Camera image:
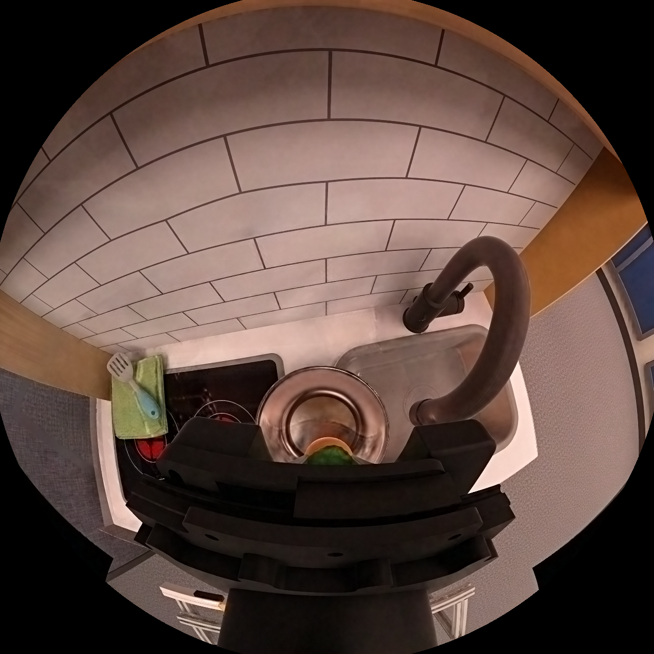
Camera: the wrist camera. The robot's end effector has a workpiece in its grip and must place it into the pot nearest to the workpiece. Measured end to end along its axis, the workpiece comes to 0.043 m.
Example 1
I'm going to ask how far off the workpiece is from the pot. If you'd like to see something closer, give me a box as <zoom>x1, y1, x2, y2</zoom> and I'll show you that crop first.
<zoom>200, 290, 490, 580</zoom>
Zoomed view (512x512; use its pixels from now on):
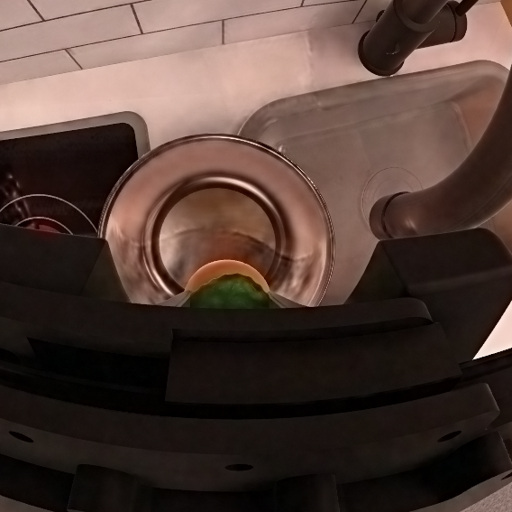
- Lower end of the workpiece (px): [227, 298]
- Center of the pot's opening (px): [214, 248]
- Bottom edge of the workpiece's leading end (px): [227, 337]
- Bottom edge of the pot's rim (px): [214, 356]
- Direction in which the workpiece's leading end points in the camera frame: [0.01, 0.39, 0.92]
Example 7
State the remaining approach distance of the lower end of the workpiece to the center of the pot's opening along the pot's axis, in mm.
Hard to tell when looking along the axis: roughly 15 to 37 mm. A look from the side would settle it.
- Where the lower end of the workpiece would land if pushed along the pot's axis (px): [226, 291]
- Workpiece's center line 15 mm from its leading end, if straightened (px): [227, 304]
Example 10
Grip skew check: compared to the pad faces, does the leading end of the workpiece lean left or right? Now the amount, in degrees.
0 degrees
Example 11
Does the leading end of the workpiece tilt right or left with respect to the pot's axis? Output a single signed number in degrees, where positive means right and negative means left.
1
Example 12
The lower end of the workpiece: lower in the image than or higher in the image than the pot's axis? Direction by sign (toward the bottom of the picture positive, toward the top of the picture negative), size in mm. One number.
22.2
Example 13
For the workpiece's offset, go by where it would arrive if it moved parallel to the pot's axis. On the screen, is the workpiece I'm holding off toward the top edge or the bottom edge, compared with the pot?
bottom
